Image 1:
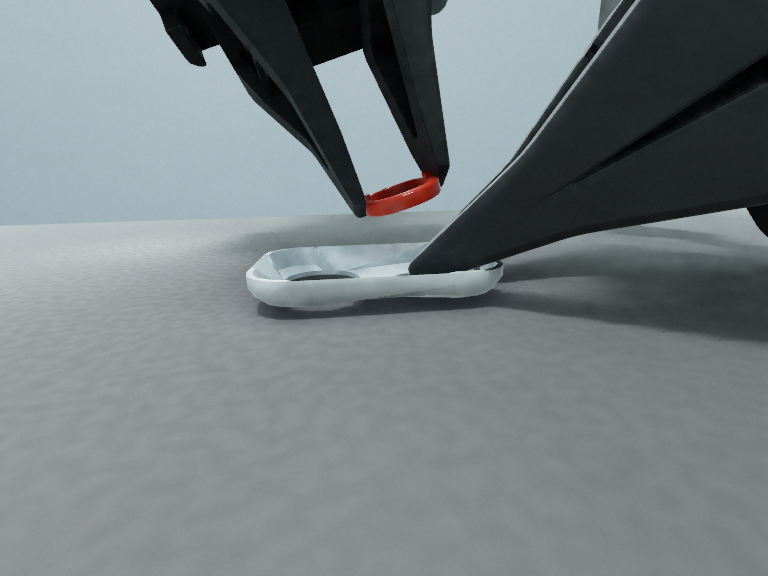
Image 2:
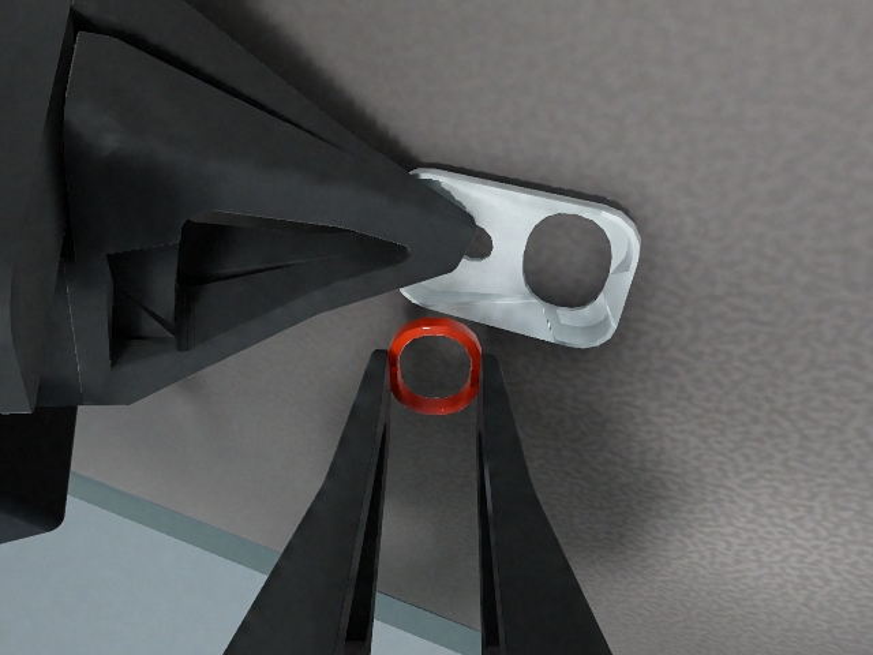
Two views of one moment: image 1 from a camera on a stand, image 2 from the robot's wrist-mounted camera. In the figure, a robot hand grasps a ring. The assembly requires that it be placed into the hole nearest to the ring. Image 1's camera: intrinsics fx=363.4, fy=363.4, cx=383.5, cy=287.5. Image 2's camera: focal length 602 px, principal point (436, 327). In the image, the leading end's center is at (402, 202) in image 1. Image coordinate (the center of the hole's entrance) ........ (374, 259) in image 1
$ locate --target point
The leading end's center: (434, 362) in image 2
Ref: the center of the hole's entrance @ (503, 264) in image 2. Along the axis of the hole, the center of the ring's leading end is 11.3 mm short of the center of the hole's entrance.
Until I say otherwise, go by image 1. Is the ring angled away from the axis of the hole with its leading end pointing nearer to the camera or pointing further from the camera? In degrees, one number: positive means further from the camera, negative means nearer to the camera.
5

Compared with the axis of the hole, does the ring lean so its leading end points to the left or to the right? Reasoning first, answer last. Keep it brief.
Leading end at (402, 202)
10 mm back along its center line: (391, 168)
If it were straight, that would be at (401, 165)
The difference has a component of 10.9 px to the left
At about 3.56 px/mm, that's 10.9 / 3.56 = 3.1 mm
Its tail end leans asin(3.1 / 10) = 18° that way, so its leading end points to the right
=> right

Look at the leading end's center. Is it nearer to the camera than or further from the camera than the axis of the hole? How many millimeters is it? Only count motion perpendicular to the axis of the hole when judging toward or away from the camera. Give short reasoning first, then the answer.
Image 1: leading end at (402, 202), hole at (374, 259)
Image 2: leading end at (434, 362), hole at (503, 264)
Let g be the gap along the axis, d the offset away from image 1's camera, and s the offset to the right in image 1
s ≈ 7.5 mm
In image 1 it looks 16.3 mm out along the axis: 0.98 g + 0.21 d - 0.01 s = 16.3
In image 2 it looks 27.5 mm out along the axis: 0.61 g + 0.79 d + 0.09 s = 27.5
Solving: g = 11.3 mm, d = 25.2 mm
=> further, 25.2 mm
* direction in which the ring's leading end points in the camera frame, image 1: [0.33, 0.88, 0.34]
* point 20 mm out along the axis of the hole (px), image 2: (475, 321)
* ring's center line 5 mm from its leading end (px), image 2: (434, 377)
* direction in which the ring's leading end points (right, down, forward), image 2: [0.03, -0.64, 0.76]
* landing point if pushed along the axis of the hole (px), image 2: (450, 332)
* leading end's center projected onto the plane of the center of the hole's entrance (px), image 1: (402, 241)

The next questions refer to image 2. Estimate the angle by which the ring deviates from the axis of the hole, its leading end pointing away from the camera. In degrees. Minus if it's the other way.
8

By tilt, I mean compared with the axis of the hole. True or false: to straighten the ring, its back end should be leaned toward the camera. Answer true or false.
false
